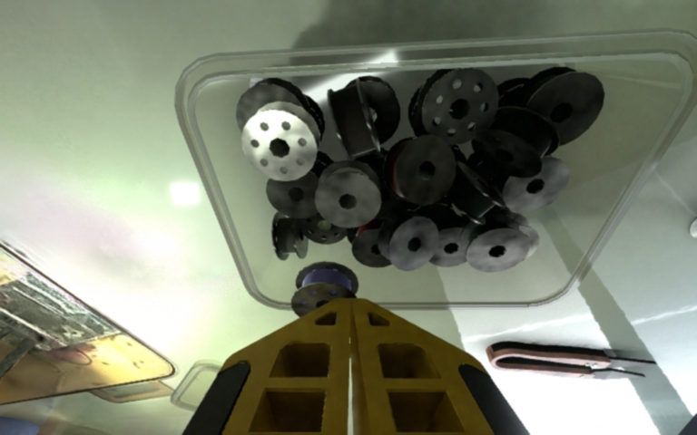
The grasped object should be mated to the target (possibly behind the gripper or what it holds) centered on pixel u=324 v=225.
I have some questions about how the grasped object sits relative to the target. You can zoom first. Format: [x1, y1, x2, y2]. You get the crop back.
[250, 180, 420, 350]
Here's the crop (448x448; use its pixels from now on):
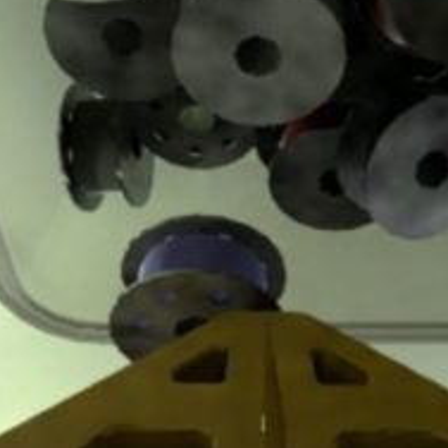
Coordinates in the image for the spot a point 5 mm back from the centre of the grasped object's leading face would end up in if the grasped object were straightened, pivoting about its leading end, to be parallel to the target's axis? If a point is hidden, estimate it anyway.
(200, 305)
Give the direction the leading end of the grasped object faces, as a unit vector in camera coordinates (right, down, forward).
[0.02, -0.59, 0.80]
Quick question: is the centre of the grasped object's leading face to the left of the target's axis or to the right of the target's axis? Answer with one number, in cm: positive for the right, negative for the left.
+0.40
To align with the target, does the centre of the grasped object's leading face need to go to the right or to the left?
left
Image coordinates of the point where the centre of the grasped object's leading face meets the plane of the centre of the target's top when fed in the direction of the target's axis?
(221, 125)
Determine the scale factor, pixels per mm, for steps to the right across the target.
6.4
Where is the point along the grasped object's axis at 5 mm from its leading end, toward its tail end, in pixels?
(200, 305)
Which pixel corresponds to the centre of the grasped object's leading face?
(204, 273)
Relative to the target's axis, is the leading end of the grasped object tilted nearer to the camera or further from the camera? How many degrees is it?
further, 0.1 deg
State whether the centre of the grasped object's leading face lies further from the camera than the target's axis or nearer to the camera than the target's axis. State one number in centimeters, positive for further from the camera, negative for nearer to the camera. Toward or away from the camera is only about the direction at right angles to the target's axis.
+0.04
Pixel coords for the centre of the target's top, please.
(196, 119)
